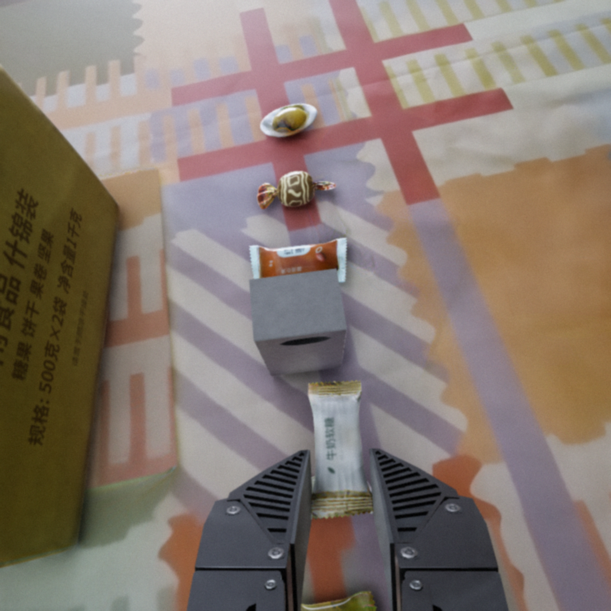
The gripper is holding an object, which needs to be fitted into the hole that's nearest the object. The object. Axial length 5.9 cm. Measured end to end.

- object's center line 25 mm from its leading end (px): (337, 434)
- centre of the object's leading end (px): (334, 381)
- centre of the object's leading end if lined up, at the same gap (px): (310, 380)
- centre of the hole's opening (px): (305, 341)
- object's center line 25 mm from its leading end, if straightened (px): (342, 434)
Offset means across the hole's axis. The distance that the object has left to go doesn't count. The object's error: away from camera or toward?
Away from the camera.
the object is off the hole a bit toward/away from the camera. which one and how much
away, 7.8 mm
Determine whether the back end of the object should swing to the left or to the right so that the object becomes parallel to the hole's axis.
right
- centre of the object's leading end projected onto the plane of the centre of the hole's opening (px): (328, 343)
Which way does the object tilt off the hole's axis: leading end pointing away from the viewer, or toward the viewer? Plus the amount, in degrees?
4.0° away
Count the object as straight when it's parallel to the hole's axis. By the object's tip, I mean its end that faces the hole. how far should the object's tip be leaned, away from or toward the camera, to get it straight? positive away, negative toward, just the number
-4.0°
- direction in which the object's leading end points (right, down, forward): [-0.03, -0.88, 0.47]
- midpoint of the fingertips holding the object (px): (341, 480)
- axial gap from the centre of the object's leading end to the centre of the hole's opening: 19.3 mm
